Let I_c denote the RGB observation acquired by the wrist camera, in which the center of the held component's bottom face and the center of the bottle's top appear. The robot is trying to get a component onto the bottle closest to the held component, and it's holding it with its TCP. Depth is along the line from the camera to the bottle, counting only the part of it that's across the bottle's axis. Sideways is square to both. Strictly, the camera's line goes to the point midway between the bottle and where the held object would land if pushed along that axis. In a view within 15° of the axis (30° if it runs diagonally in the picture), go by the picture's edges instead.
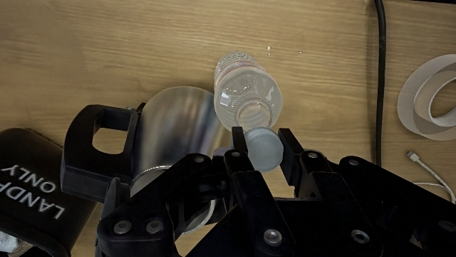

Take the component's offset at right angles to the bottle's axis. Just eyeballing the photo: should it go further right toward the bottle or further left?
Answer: It should go further right.
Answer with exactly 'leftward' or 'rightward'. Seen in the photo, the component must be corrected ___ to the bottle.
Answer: rightward
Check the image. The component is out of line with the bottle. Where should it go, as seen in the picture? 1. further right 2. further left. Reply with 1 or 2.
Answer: 1
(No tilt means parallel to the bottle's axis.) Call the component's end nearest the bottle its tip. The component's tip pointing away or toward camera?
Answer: away
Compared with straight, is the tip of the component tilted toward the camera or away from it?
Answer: The tip is tilted 8° away from the camera.
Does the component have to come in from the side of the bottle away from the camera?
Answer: Yes
